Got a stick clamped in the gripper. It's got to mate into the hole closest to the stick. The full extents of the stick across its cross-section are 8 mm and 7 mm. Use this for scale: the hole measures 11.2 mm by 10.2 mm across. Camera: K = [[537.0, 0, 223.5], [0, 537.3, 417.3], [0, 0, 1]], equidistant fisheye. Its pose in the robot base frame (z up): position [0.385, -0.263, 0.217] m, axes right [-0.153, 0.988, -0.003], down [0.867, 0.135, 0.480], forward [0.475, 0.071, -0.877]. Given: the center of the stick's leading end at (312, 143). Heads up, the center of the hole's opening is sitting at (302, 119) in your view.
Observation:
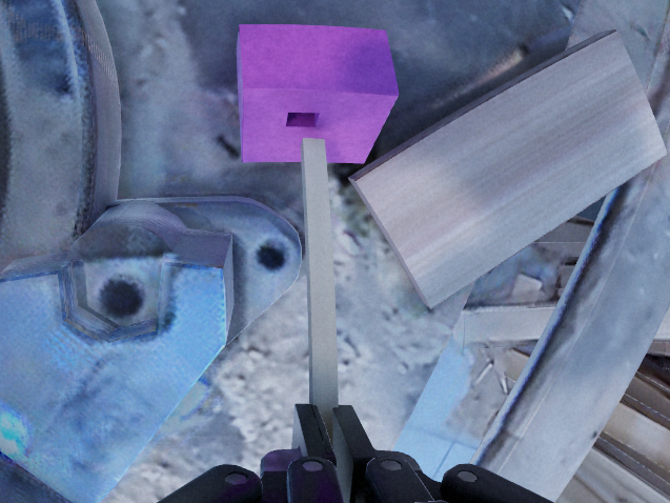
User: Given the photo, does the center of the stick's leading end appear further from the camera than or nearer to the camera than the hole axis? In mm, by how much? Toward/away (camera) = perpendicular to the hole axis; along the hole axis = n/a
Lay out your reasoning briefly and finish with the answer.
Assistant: Leading end at (312, 143), hole at (302, 119)
Gap along the axis ≈ 7.0 mm
Pushed straight in, it lands at (310, 127)
Its miss has a component of 8.6 px further from the camera
Scale that way ≈ 1.34 px/mm
Offset = 8.6 / 1.34 = 6.4 mm
Answer: further, 6.4 mm
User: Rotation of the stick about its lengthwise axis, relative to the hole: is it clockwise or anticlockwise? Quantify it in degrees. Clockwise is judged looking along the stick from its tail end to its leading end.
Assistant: clockwise, 1 degree
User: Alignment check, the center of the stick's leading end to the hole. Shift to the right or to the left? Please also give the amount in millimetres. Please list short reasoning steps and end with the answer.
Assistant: Leading end at (312, 143), hole at (302, 119)
Gap along the axis ≈ 7.0 mm
Pushed straight in, it lands at (310, 127)
Its miss has a component of 7.6 px to the right
Scale that way ≈ 2.72 px/mm
Offset = 7.6 / 2.72 = 2.8 mm
Answer: left, 2.8 mm
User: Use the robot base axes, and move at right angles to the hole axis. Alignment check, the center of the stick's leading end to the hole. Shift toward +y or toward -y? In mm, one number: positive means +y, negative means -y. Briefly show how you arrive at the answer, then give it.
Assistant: Move to the right ≈ -2.8 mm, along [-0.27, 0.95, 0.15]
Move further from the camera ≈ -6.4 mm, along [0.43, 0.25, -0.86]
y: -2.8 × 0.95 + -6.4 × 0.25 = -4.3 mm
Answer: -4.3
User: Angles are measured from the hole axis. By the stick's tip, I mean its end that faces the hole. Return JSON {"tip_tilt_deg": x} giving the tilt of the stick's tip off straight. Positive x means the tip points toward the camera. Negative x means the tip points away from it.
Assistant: {"tip_tilt_deg": -7}
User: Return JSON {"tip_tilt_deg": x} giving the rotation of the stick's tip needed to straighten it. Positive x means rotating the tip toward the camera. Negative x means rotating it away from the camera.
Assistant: {"tip_tilt_deg": 7}
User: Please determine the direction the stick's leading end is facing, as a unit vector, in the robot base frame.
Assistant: [-0.81, -0.12, -0.57]
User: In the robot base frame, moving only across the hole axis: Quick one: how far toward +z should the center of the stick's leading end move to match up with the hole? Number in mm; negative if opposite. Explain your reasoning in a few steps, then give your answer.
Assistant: Move to the right ≈ -2.8 mm, along [-0.27, 0.95, 0.15]
Move further from the camera ≈ -6.4 mm, along [0.43, 0.25, -0.86]
z: -2.8 × 0.15 + -6.4 × -0.86 = 5.1 mm
Answer: 5.1
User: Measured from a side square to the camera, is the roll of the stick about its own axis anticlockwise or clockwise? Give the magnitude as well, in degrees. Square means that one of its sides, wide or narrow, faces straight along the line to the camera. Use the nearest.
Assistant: clockwise, 11 degrees
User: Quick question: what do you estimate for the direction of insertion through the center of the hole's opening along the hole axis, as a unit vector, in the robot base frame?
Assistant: [-0.86, -0.17, -0.48]
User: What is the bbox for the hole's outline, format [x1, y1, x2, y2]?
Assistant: [285, 112, 319, 127]
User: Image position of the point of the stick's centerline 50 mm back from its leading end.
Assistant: (319, 265)
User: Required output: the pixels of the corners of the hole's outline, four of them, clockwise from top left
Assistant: (288, 112), (319, 113), (315, 127), (285, 126)
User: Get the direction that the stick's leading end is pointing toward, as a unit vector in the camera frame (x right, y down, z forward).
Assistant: [0.01, -0.99, 0.11]
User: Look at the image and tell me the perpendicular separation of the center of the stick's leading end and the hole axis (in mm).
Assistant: 7.0 mm
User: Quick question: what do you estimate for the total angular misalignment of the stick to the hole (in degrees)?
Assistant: 7 degrees
